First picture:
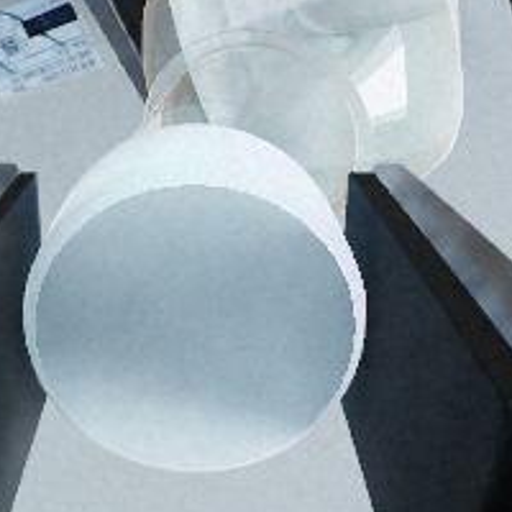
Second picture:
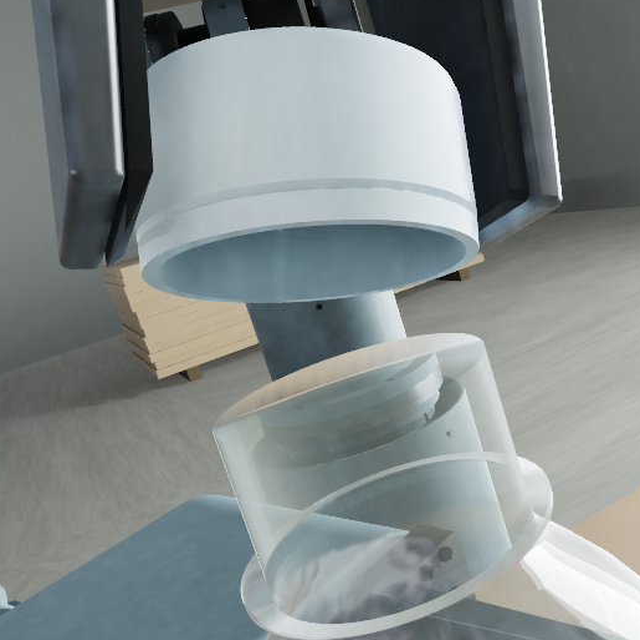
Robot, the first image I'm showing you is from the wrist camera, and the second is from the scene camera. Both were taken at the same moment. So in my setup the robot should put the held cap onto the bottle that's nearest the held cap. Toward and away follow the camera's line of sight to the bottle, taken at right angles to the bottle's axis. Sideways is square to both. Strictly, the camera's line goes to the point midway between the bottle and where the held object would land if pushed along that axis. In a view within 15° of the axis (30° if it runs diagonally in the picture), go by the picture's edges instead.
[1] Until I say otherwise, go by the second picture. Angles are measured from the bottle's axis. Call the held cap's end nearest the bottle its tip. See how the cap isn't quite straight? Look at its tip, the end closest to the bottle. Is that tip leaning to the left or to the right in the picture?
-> Left

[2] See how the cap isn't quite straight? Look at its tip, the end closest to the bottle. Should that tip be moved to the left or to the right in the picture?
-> Right

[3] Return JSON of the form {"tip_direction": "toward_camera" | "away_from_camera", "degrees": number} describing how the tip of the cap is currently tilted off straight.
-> {"tip_direction": "toward_camera", "degrees": 20}

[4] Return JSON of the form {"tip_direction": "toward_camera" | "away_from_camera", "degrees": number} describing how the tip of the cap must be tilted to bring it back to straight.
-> {"tip_direction": "away_from_camera", "degrees": 20}

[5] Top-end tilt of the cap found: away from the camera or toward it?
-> The top end is tilted 20° away from the camera.
